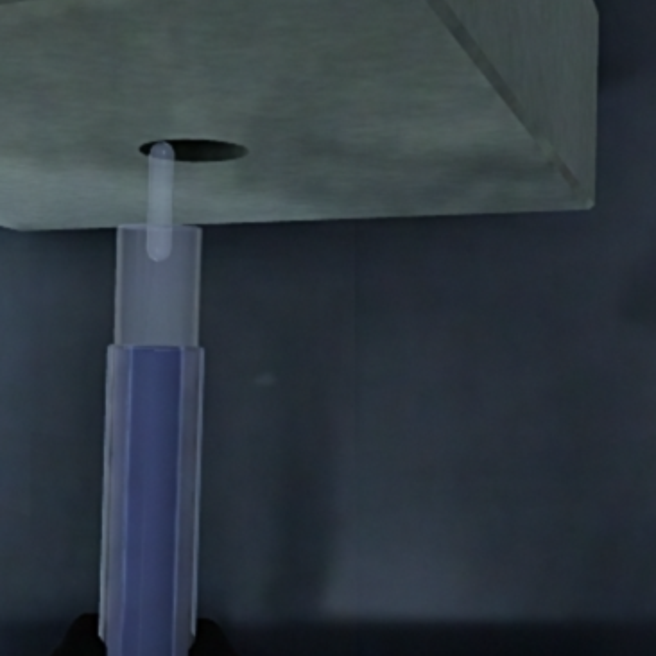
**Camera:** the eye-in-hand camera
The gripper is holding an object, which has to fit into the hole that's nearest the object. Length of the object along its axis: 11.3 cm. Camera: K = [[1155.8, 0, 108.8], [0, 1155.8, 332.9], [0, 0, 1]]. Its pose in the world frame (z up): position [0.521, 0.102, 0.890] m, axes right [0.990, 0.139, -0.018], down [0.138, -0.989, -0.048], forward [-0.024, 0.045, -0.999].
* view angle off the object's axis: 81.1°

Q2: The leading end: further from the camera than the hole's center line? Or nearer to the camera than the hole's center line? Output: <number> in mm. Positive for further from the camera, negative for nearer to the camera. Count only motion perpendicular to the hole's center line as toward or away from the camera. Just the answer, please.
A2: -4.4

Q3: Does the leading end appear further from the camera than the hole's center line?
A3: no

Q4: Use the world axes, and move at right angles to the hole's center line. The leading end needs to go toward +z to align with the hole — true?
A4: no

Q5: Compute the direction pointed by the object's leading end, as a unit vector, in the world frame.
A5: [-0.11, 0.99, 0.06]
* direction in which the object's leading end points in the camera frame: [0.03, -1.00, -0.01]

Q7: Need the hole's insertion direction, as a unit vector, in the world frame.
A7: [-0.10, 1.00, 0.00]
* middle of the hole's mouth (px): (193, 151)

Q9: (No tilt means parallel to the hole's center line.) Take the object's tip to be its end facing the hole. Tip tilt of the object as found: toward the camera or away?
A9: As found, the tip is tilted 3.3° toward the camera.

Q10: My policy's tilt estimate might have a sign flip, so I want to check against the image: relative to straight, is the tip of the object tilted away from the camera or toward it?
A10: The tip is tilted toward the camera.
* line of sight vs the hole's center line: 78.2°
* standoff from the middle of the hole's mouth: 0.2 mm
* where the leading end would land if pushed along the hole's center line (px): (162, 140)

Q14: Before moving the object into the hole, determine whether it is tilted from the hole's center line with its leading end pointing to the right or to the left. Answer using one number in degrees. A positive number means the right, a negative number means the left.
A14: -0.4
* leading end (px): (162, 142)
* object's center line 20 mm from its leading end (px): (155, 363)
